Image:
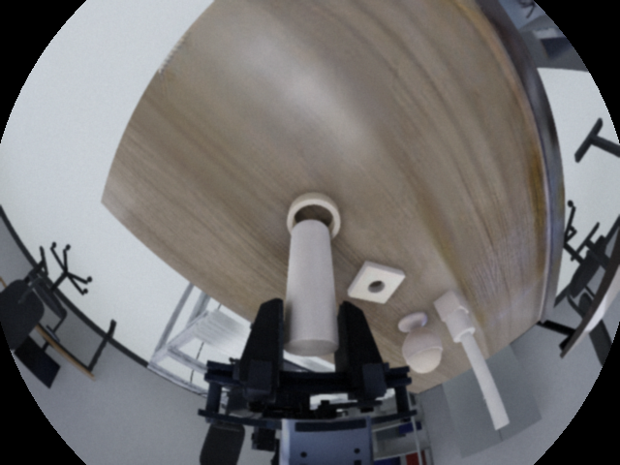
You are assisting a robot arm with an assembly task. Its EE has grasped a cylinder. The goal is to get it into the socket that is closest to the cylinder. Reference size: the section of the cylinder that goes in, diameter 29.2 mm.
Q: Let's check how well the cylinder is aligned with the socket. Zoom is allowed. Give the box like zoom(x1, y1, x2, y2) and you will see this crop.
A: zoom(180, 180, 390, 390)
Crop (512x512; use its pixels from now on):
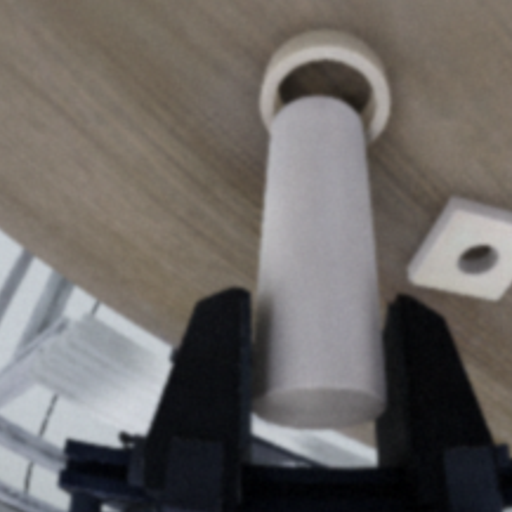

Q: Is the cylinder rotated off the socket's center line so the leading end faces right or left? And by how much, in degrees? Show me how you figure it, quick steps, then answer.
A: Leading end at (317,132)
50 mm back along its center line: (318,262)
If it were straight, that would be at (315,240)
The difference has a component of 3.5 px right
At about 4.05 px/mm, that's 3.5 / 4.05 = 0.9 mm
Its back end leans asin(0.9 / 50) = 1° that way, so its leading end points left
So: 1° left

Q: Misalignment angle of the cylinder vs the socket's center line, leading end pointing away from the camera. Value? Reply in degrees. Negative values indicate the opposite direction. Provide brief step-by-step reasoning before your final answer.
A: Leading end at (317,132)
50 mm back along its center line: (318,262)
If it were straight, that would be at (315,240)
The difference has a component of 23.3 px away from the camera
At about 2.87 px/mm, that's 23.3 / 2.87 = 8.1 mm
Its back end leans asin(8.1 / 50) = 9° that way, so its leading end points towards the camera
So: -9

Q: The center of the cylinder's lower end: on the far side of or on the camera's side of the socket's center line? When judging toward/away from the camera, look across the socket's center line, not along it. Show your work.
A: Leading end at (317,132), socket at (325,107)
Gap along the axis ≈ 2.5 mm
Pushed straight in, it lands at (317,128)
Its miss has a component of 20.9 px away from the camera
Scale that way ≈ 2.72 px/mm
Offset = 20.9 / 2.72 = 7.7 mm
So: far side
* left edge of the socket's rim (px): (272,107)
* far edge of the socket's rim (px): (324,151)
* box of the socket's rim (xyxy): [273, 59, 377, 150]
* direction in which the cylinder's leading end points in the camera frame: [-0.01, -0.65, 0.76]
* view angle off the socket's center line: 29°
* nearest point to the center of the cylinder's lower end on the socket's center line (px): (325,111)
